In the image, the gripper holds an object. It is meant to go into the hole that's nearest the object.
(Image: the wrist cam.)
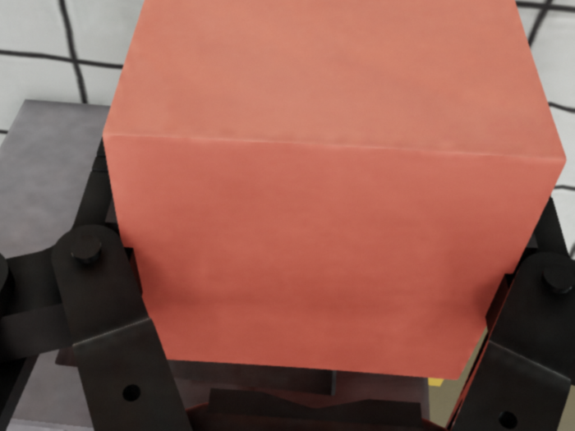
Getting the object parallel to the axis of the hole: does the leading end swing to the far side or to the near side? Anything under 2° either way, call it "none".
none

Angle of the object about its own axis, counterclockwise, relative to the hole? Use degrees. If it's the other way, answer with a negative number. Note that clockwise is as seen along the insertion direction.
3

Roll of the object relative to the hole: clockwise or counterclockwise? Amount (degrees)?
3° counterclockwise

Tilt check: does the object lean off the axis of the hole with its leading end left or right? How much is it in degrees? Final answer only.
1° left
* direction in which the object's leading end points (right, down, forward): [0.00, 0.67, 0.74]

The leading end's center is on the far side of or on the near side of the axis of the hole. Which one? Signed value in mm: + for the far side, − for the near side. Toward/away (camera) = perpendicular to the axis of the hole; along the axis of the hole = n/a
-10

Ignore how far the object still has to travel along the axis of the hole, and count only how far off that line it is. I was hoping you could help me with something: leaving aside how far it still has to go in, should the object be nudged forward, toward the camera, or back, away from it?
back
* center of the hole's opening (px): (215, 262)
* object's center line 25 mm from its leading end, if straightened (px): (311, 180)

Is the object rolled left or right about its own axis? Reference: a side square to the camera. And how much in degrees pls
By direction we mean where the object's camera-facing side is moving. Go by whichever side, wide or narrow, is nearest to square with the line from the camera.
2° right
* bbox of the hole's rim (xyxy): [54, 161, 346, 395]
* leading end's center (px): (307, 245)
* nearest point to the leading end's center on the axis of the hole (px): (211, 217)
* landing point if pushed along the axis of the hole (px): (304, 289)
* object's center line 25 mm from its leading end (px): (313, 178)
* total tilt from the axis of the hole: 1°
